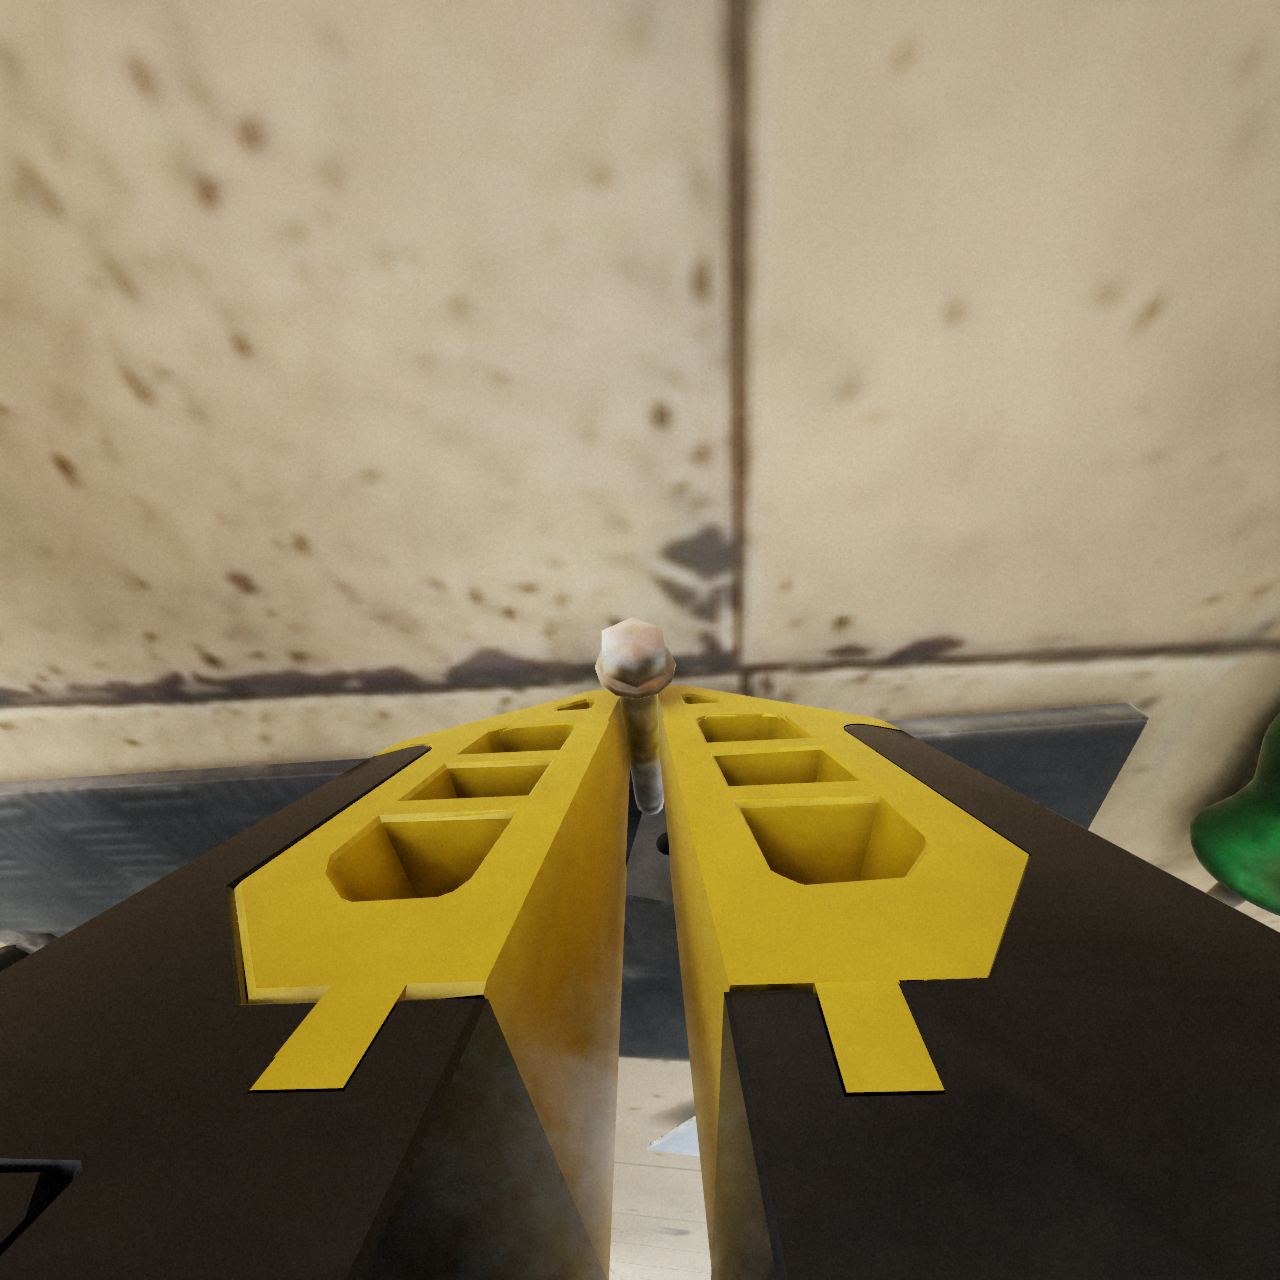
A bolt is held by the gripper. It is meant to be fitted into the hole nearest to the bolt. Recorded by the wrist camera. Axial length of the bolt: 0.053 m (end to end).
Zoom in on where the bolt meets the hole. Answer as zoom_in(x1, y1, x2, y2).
zoom_in(500, 670, 800, 970)
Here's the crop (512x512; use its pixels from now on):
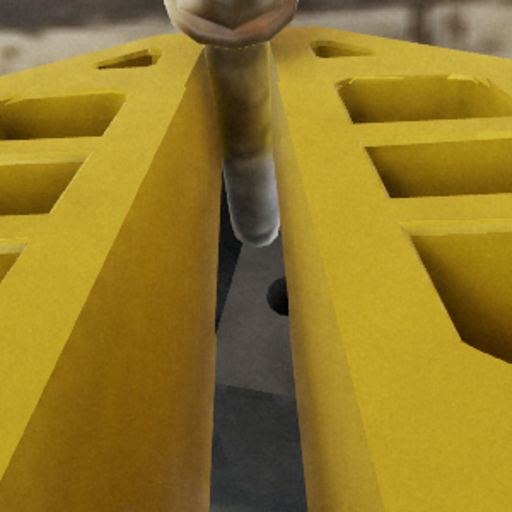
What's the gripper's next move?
Tilt the bolt's tail end 3° to the left and 16° away from the viewer, pivoting on its leading end. Move the bolt 2.4 mm to the right and 2.5 mm away from the viewer. Then push it straight in.
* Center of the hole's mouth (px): (289, 295)
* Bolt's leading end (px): (255, 225)
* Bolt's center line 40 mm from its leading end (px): (236, 44)
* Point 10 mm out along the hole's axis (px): (280, 251)
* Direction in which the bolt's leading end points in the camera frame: [0.06, 0.68, 0.73]
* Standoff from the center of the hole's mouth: 19.6 mm
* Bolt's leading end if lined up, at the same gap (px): (270, 205)
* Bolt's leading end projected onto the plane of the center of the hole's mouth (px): (276, 314)
